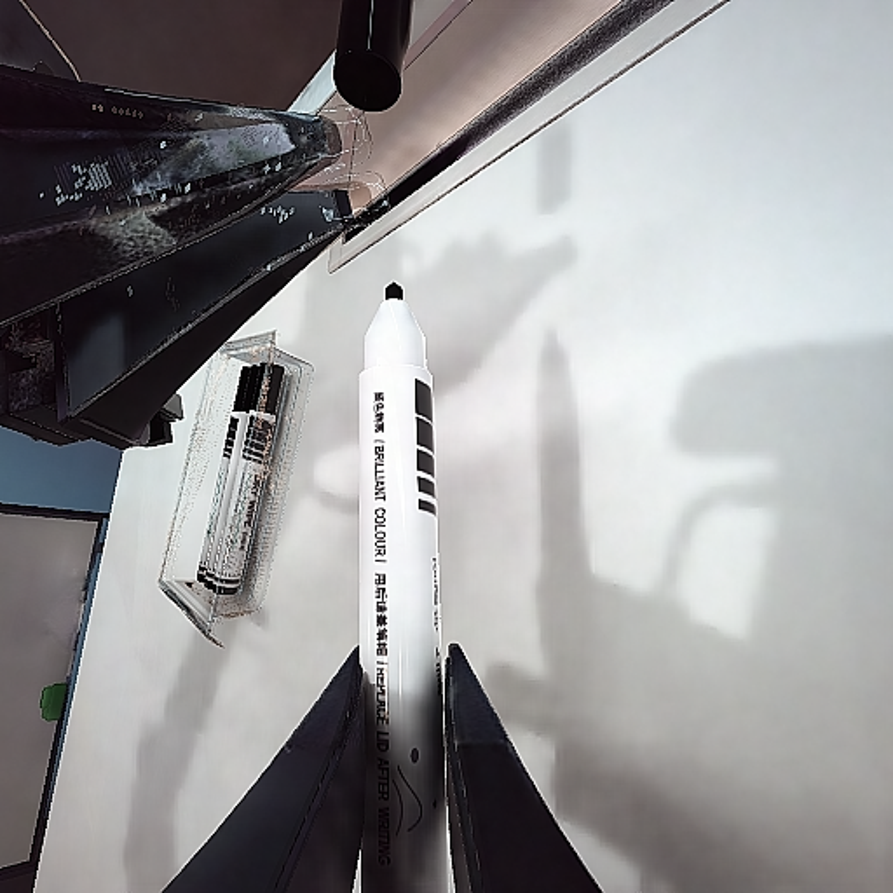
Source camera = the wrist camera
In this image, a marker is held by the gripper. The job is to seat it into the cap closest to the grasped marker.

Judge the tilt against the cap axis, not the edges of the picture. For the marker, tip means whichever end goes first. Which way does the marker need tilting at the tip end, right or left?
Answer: Right

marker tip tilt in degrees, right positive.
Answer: -5.1

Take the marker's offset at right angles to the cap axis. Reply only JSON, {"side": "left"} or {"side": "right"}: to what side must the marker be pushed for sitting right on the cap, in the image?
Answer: {"side": "left"}

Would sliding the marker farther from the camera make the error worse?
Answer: Yes

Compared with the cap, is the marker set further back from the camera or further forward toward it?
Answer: Further back

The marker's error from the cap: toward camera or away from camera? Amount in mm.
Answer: Away from camera, 10.9 mm.
